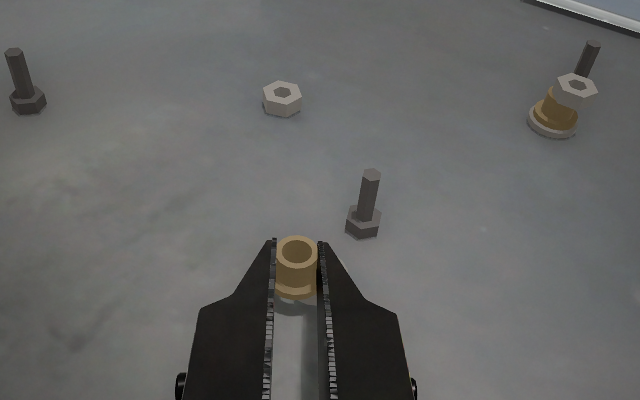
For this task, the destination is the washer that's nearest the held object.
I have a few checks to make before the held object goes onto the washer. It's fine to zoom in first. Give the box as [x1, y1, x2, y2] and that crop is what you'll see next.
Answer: [150, 220, 330, 400]
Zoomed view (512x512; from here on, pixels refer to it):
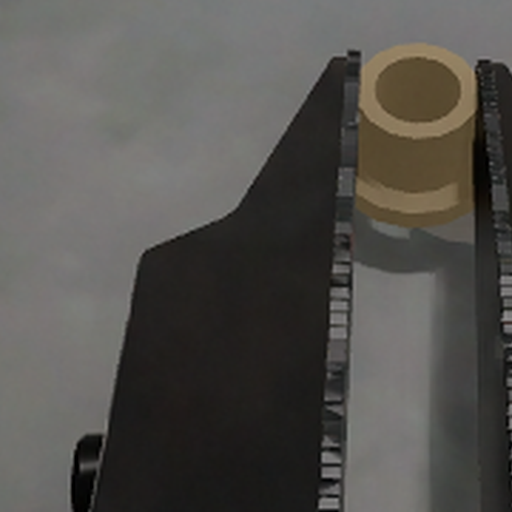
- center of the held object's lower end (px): [414, 160]
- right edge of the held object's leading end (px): [497, 167]
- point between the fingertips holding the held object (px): [417, 68]
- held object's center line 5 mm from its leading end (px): [416, 121]
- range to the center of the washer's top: 15.8 cm
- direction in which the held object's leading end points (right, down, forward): [-0.06, 0.71, 0.70]
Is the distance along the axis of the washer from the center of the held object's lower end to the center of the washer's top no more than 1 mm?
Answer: no
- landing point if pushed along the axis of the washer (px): [412, 185]
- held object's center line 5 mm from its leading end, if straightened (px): [417, 122]
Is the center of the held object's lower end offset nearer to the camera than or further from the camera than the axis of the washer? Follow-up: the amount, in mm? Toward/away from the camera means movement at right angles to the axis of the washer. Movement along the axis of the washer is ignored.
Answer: 4.0 mm nearer
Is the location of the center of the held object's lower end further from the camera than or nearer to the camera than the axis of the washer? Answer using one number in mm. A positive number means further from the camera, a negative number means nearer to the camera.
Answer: -4.0
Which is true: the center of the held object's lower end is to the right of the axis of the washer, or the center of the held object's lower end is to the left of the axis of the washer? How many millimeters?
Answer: 4.9 mm left
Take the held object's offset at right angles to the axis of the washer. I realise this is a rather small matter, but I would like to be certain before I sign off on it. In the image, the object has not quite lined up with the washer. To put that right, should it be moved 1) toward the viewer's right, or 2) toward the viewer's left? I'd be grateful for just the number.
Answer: 1
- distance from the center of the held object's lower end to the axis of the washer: 6.3 mm
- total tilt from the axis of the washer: 1°
